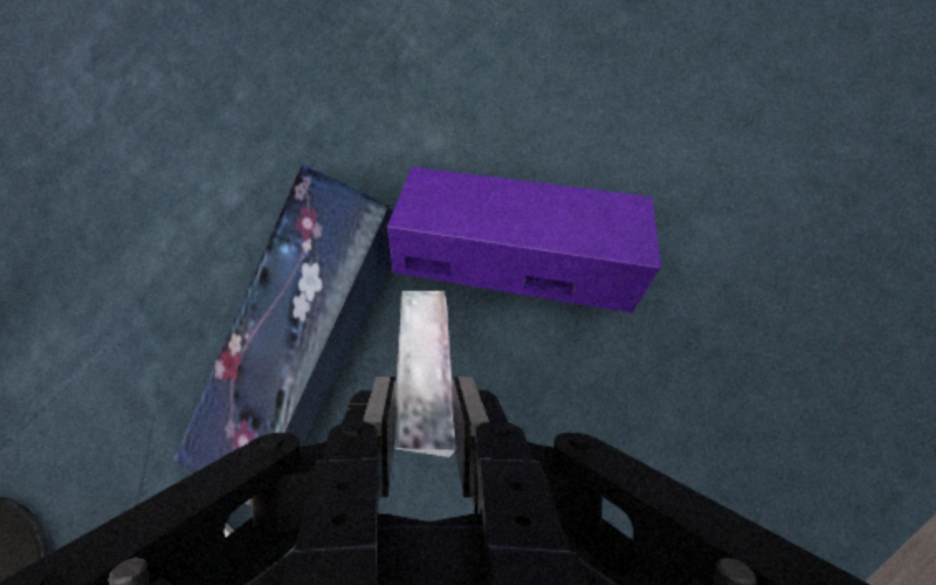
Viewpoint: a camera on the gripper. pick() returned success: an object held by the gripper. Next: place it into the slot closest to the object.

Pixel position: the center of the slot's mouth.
(427, 266)

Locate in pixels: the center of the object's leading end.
(423, 296)

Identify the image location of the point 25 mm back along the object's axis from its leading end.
(423, 334)

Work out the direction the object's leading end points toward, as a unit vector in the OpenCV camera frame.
[0.01, -0.63, 0.78]

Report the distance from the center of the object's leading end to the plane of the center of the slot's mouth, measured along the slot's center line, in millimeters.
19

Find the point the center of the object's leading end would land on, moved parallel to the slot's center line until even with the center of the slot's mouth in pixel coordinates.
(432, 266)

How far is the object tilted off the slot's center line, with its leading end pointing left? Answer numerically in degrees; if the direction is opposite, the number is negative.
11

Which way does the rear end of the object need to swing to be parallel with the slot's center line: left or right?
left

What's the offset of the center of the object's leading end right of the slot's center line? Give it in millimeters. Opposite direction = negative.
2

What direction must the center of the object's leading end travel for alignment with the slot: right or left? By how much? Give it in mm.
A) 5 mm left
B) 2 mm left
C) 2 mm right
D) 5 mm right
B

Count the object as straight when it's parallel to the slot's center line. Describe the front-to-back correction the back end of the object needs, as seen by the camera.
Leaning away from the camera
